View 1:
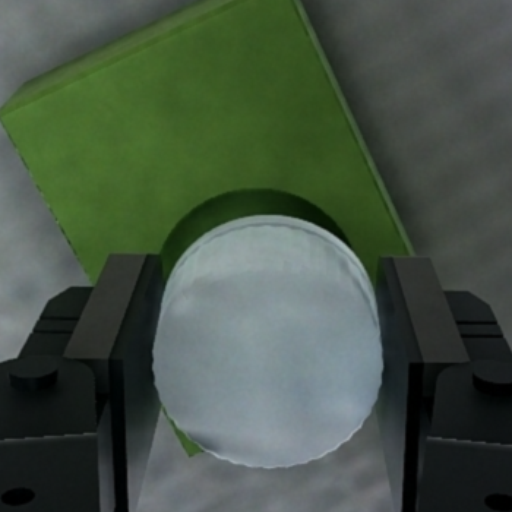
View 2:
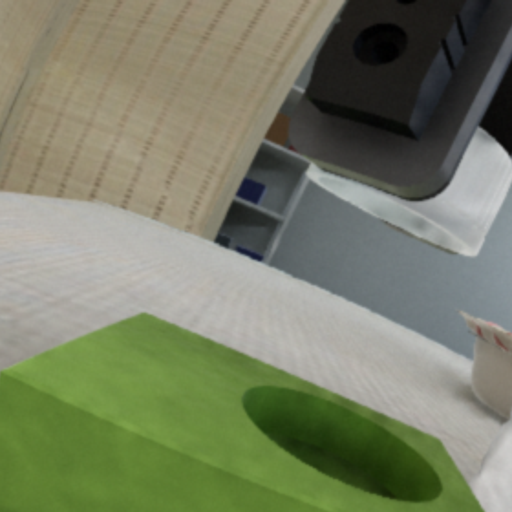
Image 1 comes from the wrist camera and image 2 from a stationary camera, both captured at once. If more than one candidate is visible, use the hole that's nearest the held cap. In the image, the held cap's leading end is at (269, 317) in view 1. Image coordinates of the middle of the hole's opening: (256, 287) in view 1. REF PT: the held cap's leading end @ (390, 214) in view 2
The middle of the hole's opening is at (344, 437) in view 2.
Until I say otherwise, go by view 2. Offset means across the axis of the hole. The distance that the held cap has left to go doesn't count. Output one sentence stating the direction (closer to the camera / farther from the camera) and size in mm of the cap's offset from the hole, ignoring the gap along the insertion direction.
The cap is 5 mm farther from the camera.

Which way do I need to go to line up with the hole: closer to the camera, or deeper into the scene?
Closer to the camera.

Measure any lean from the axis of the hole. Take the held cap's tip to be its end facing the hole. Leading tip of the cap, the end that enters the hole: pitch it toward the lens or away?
Toward the lens

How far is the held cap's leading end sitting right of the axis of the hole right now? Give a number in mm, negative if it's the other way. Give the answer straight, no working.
-9

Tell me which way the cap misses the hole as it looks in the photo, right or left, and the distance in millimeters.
Left, 9 millimeters

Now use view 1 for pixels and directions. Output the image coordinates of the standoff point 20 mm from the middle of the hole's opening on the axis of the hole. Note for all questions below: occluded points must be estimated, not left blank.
(255, 336)

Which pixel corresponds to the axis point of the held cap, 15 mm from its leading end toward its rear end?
(265, 366)

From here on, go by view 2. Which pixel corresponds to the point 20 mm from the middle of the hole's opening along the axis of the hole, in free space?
(399, 327)

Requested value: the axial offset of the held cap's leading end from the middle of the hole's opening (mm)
36 mm

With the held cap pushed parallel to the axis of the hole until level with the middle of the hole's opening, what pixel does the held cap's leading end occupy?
(298, 405)

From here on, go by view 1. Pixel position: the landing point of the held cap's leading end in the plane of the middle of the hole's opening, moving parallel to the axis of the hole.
(269, 230)
